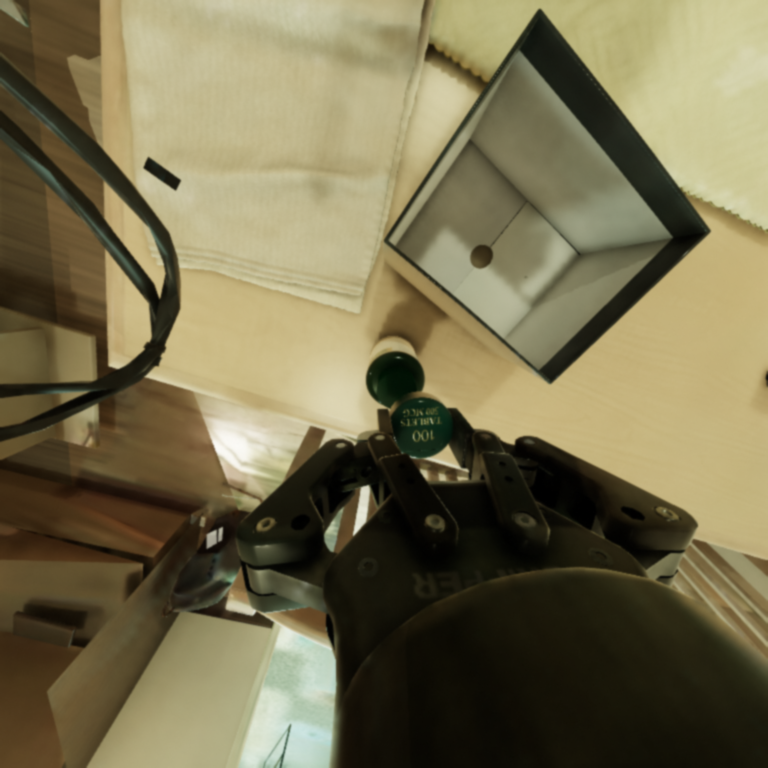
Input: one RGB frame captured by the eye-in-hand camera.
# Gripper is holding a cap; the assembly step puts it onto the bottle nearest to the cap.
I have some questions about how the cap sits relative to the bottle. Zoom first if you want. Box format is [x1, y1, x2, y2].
[340, 340, 460, 460]
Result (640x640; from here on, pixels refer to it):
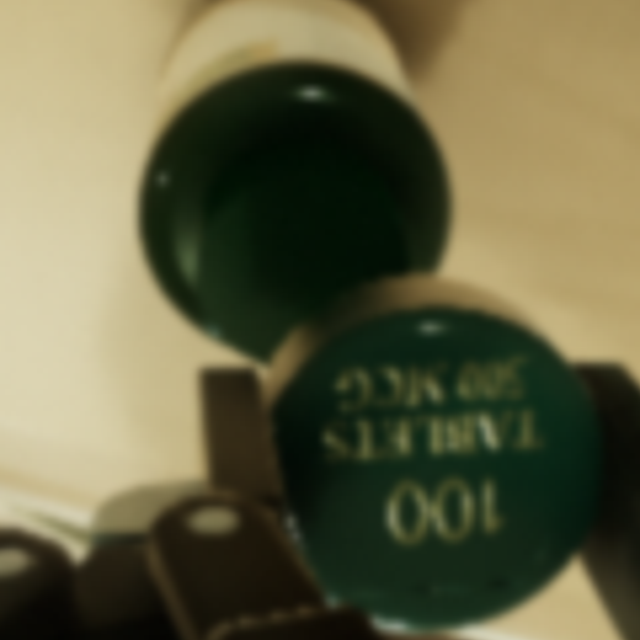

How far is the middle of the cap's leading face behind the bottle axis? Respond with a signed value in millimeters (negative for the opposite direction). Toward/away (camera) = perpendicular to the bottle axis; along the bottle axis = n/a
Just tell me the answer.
9.6

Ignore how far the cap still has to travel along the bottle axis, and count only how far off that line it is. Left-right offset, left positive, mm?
-10.5 mm

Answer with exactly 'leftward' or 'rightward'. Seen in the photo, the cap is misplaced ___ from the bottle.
rightward

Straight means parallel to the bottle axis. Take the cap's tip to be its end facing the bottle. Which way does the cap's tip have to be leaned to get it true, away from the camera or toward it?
Toward

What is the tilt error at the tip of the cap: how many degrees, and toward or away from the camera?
6° away from the camera

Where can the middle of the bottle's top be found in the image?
(302, 274)

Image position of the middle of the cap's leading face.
(413, 428)

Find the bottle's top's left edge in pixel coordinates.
(196, 295)

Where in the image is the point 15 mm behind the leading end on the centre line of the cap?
(433, 479)

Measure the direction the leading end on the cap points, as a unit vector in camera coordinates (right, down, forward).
[-0.02, -0.25, 0.97]

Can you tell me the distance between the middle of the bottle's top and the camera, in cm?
19.6 cm

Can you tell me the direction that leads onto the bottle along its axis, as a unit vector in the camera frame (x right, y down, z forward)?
[0.00, -0.35, 0.94]

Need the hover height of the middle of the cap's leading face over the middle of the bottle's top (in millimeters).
32.2 mm

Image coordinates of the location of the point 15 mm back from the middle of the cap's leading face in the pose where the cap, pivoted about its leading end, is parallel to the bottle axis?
(430, 492)

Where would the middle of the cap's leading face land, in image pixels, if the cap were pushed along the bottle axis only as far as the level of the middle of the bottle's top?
(386, 321)

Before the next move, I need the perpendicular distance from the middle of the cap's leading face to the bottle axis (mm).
14.2 mm
